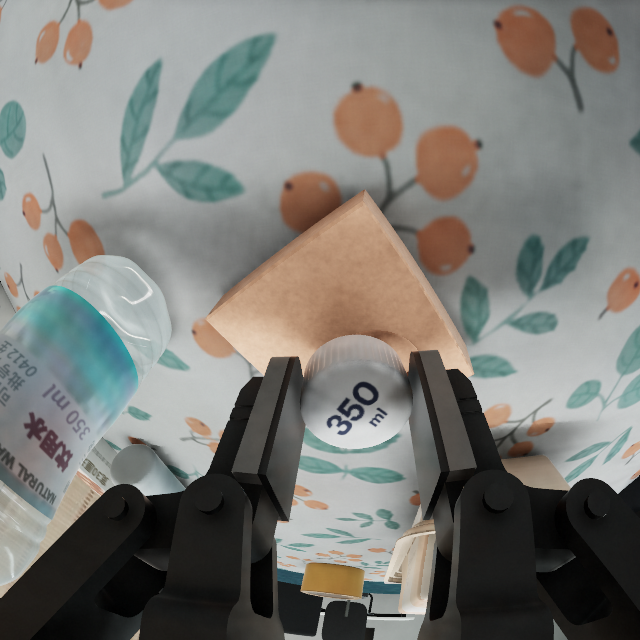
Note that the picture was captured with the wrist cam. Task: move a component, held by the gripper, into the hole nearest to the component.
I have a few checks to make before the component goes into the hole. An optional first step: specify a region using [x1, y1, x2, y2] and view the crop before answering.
[240, 220, 510, 490]
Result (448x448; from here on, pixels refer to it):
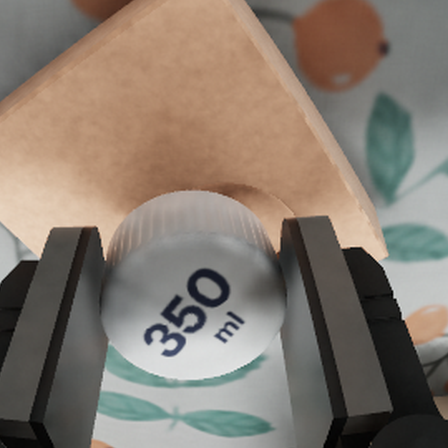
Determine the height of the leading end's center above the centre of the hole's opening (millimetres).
15.9
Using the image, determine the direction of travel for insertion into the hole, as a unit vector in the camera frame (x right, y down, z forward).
[0.16, -0.57, 0.81]
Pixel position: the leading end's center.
[189, 265]
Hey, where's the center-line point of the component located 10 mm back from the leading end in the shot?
[193, 299]
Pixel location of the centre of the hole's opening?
[225, 244]
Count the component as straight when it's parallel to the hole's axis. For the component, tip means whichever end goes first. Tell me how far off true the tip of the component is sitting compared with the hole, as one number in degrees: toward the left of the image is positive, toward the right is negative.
7.4°
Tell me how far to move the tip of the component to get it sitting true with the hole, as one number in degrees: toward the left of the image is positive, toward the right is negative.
-7.4°
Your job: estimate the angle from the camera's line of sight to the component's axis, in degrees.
33.2
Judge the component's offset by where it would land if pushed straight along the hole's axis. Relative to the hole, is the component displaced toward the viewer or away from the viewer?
Toward the viewer
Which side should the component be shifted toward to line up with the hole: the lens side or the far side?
the far side
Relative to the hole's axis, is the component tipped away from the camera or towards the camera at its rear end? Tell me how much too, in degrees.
12.7° towards
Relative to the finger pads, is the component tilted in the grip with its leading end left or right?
left
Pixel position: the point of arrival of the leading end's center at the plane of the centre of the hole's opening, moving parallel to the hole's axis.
[196, 208]
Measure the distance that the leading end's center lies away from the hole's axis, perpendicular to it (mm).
11.3
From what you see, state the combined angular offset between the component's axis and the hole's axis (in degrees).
14.6
